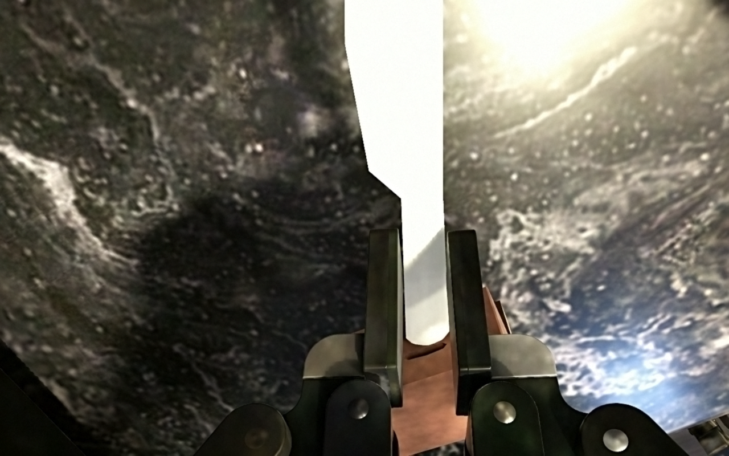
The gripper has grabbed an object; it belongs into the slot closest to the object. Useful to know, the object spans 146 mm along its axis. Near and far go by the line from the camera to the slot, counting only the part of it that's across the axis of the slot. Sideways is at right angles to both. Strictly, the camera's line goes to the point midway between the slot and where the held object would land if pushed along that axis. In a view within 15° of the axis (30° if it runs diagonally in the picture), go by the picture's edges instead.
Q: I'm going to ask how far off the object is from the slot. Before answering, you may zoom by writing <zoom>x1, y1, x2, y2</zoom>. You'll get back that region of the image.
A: <zoom>310, 210, 500, 400</zoom>
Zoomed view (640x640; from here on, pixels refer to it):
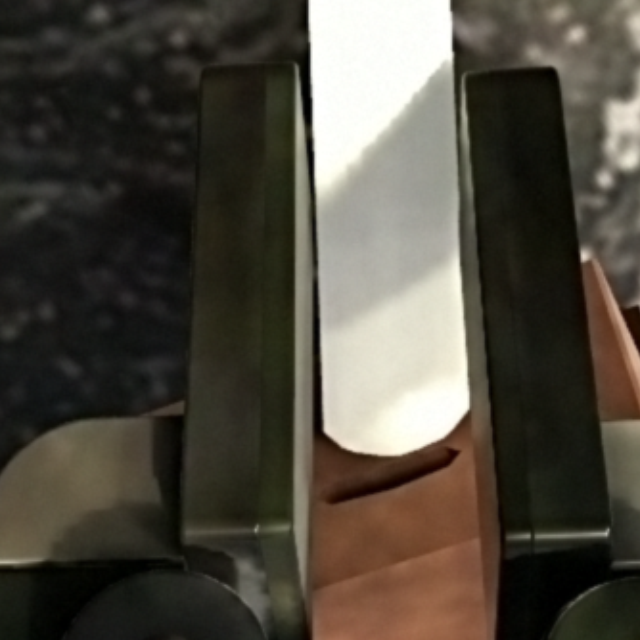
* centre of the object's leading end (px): [400, 447]
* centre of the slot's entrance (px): [388, 477]
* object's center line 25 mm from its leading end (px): [386, 305]
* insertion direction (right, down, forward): [0.39, 0.64, 0.66]
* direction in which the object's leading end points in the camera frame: [0.13, 0.61, 0.78]
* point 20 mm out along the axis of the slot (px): [310, 358]
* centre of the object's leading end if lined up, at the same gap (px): [384, 472]
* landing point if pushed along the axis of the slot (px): [403, 452]
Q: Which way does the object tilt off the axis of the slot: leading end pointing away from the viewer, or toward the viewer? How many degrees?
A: 12° away
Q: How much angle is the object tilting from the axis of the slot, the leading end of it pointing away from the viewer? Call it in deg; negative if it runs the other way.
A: 12
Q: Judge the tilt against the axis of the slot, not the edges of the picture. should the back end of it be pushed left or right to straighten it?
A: left
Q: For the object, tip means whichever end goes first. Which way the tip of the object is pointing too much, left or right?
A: It points too much to the left.
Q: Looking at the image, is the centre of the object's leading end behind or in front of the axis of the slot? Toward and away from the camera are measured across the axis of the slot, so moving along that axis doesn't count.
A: behind
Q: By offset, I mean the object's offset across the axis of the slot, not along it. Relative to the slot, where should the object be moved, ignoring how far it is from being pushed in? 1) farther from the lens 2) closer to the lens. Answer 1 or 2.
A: 2
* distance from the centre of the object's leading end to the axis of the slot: 2.8 mm
